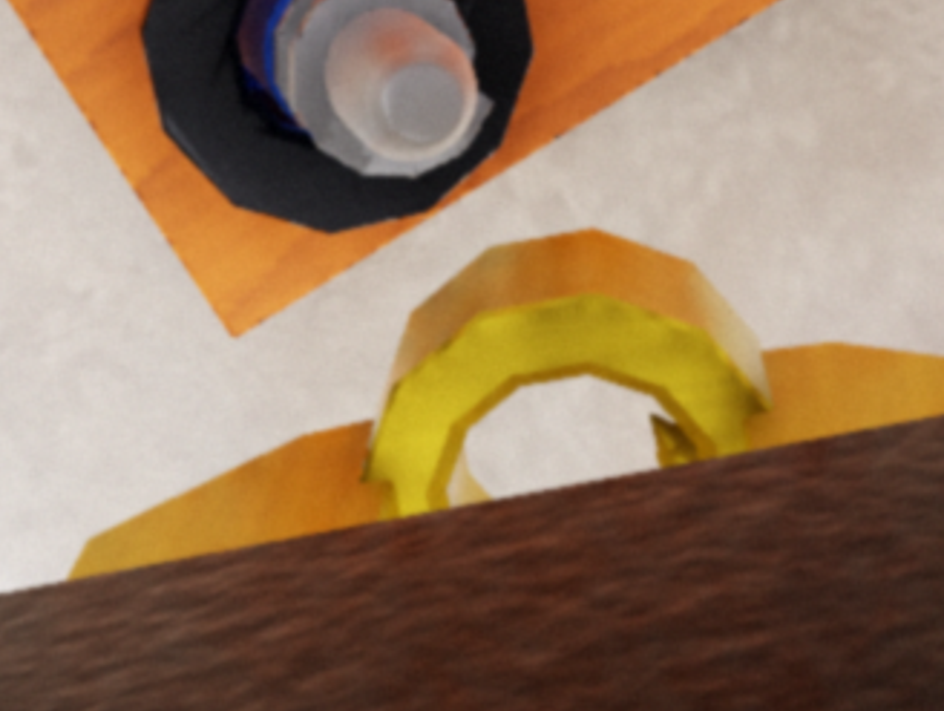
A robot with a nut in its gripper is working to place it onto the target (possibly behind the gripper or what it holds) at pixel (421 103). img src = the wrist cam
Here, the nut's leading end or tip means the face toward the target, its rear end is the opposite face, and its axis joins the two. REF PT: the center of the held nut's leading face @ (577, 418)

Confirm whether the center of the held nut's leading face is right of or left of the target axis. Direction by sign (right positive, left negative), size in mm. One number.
7
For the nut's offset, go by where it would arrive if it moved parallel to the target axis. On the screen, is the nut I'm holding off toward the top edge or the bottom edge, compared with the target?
bottom
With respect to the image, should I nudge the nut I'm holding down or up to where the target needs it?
up
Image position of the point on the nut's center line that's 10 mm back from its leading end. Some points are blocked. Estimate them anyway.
(577, 479)
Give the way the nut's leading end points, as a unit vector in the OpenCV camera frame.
[-0.01, -0.27, 0.96]
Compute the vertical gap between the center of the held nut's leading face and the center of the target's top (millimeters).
9 mm
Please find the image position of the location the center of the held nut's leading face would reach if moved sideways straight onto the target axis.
(455, 131)
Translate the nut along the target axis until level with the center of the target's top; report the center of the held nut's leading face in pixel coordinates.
(538, 375)
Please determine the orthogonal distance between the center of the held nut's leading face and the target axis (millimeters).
18 mm
